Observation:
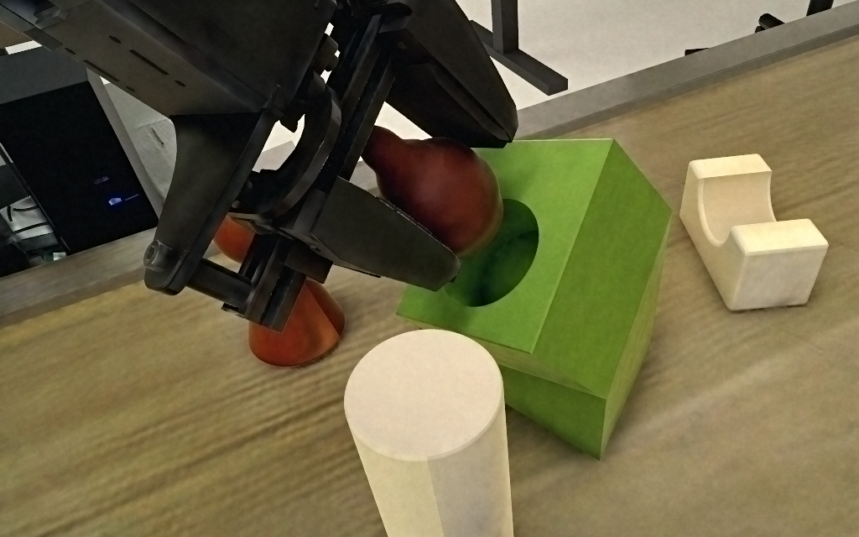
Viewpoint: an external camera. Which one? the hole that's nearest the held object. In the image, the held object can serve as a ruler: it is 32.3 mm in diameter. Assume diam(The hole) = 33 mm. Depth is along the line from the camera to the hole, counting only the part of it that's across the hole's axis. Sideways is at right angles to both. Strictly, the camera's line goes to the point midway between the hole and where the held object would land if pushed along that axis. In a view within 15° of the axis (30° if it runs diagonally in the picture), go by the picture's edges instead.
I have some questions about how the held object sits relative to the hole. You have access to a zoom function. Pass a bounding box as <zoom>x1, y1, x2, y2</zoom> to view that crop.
<zoom>310, 100, 590, 380</zoom>
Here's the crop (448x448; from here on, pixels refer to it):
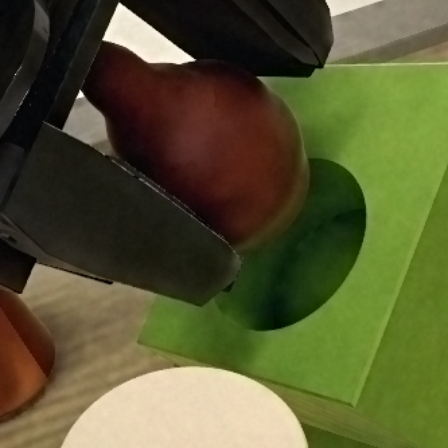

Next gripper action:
Swing the held object's tail end 5° further from the camera, pivoting on its leading end. Move the held object 3.3 mm toward the bottom of the picture and 12.9 mm nearer to the camera. Then guide it straight in.
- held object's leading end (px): (248, 192)
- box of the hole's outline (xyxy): [208, 158, 366, 331]
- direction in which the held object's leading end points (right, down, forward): [0.57, 0.39, 0.73]
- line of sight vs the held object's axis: 43°
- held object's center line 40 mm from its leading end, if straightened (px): (93, 75)
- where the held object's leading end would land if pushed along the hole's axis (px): (254, 197)
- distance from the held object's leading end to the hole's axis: 13.3 mm
